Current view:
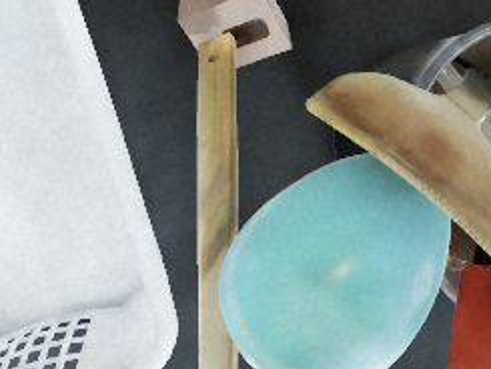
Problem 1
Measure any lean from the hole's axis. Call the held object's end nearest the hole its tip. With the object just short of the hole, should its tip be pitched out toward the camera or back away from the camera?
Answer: Back away from the camera
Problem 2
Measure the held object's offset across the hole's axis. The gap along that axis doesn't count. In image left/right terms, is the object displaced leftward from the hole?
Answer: Yes
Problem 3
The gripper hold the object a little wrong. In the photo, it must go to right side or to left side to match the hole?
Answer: Right side
